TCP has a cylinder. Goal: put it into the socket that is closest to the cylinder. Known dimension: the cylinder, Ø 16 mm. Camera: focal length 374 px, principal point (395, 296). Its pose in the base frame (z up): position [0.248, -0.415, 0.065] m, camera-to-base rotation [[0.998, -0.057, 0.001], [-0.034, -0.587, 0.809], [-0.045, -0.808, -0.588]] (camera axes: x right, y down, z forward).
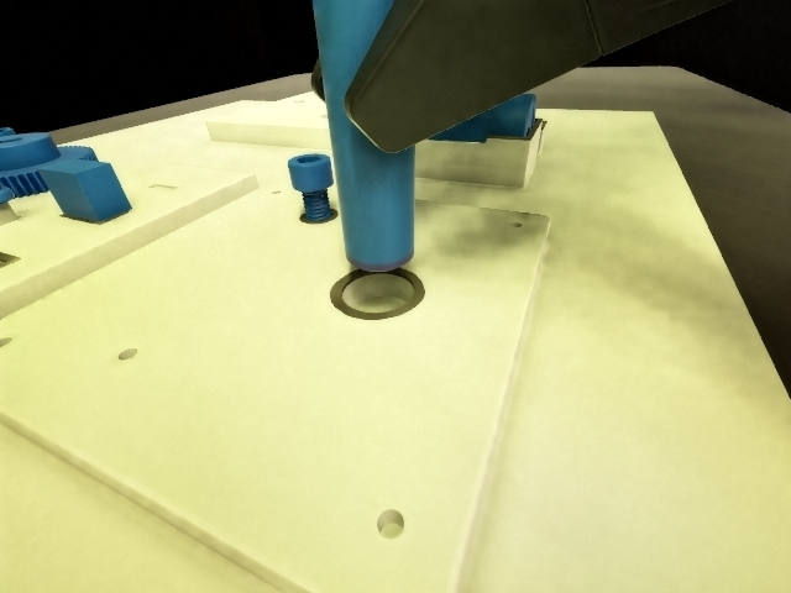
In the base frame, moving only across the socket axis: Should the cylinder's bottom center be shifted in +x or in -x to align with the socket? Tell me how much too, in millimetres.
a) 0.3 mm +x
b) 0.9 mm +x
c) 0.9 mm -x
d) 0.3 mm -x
c

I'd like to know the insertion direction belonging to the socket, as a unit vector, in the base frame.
[0.00, 0.00, -1.00]

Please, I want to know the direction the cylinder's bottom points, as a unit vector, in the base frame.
[-0.02, 0.05, -1.00]

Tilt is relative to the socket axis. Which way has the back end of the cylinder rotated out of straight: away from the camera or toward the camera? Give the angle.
Toward the camera, 3°

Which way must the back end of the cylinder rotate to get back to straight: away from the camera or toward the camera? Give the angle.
Away from the camera, 3°

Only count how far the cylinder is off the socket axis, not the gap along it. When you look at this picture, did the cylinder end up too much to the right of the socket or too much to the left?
right

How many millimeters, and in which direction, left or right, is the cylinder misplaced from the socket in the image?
1.2 mm, right

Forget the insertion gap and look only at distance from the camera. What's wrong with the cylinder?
Too far from the camera.

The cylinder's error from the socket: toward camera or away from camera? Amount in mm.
Away from camera, 4.7 mm.
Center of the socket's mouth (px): (378, 290)
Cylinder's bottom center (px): (380, 253)
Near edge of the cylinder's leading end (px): (381, 272)
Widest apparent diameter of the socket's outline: 73 px
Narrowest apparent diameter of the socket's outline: 42 px
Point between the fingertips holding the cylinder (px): (352, 125)
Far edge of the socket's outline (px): (376, 270)
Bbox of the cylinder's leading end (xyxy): [345, 235, 414, 272]
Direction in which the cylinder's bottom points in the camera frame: [0.03, 0.78, 0.63]
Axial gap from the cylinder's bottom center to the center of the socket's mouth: 7.1 mm
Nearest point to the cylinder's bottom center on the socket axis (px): (375, 263)
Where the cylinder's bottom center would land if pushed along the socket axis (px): (382, 278)
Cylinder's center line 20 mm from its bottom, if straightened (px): (373, 166)
